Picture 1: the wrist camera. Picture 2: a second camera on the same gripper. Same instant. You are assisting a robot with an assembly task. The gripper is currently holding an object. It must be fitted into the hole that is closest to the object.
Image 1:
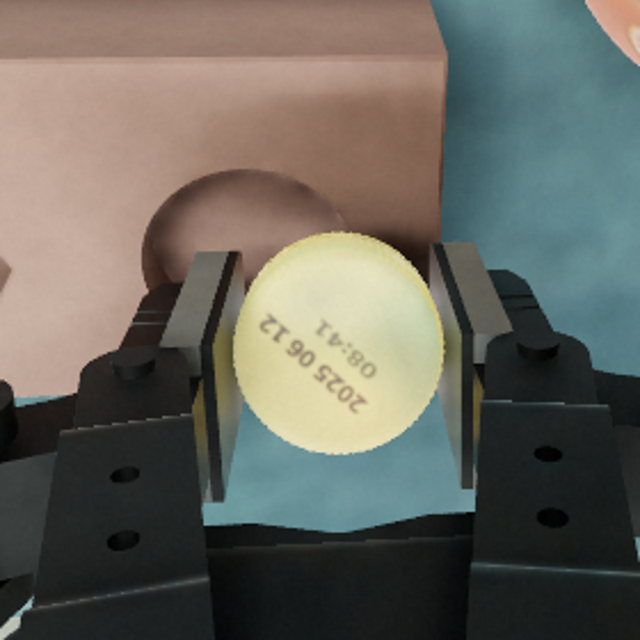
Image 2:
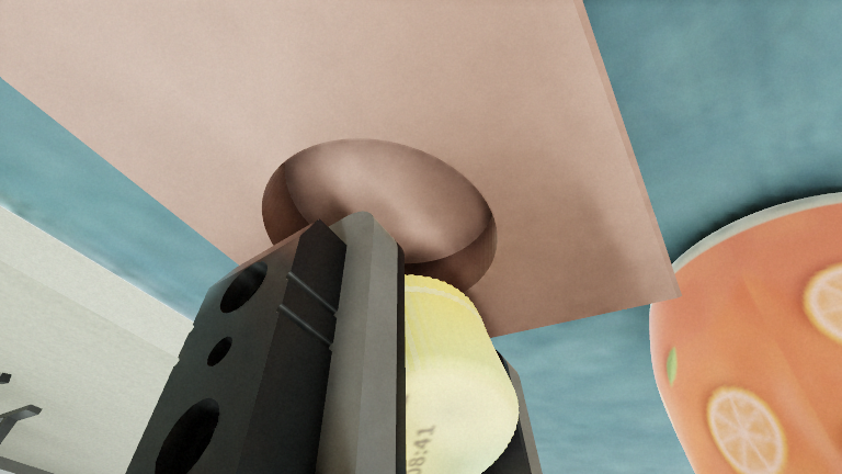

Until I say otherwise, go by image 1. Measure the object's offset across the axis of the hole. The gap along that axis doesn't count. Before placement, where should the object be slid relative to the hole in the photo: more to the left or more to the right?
It should be slid more to the left.

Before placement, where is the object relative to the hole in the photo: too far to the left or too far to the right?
It's too far to the right.

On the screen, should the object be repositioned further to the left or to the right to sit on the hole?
It should be repositioned further to the left.

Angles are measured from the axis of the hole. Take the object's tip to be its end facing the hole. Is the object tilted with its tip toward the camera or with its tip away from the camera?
It's tilted 24° with its tip away from the camera.

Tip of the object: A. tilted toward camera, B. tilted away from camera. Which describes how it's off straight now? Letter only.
B

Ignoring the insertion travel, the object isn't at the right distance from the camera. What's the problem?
It's too far from the camera.

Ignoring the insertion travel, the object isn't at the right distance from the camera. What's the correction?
Bring it closer to the camera.

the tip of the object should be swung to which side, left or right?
left

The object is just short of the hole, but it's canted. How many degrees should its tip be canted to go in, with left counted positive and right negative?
+2°

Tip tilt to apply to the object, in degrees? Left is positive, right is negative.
+2°
